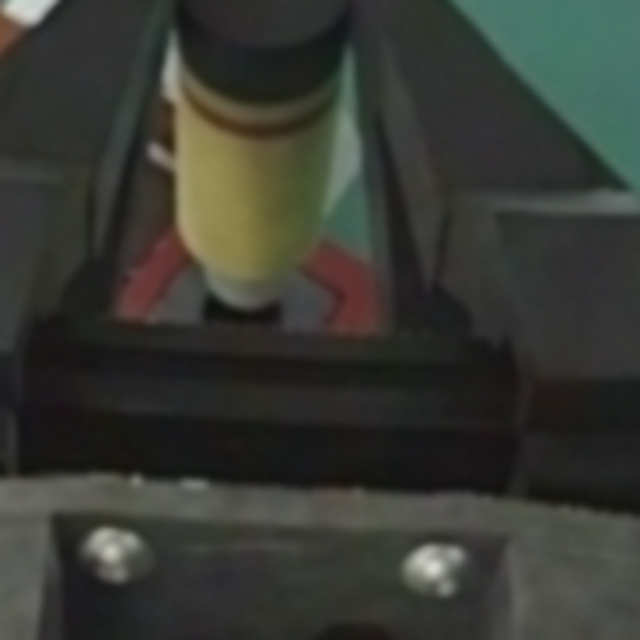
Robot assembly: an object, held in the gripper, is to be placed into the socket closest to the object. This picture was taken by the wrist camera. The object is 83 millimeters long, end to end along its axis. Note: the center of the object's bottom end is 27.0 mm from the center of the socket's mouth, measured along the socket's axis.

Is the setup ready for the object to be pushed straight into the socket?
No. Tilt the object's rear end 6.2° towards the camera, pivoting on its lower end. Move the object 2 mm away from the camera. Then guide it straight in.
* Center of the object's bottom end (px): (249, 276)
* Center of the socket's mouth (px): (242, 315)
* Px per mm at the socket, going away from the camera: 5.2
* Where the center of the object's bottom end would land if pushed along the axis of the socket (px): (243, 327)
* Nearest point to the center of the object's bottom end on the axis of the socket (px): (247, 264)
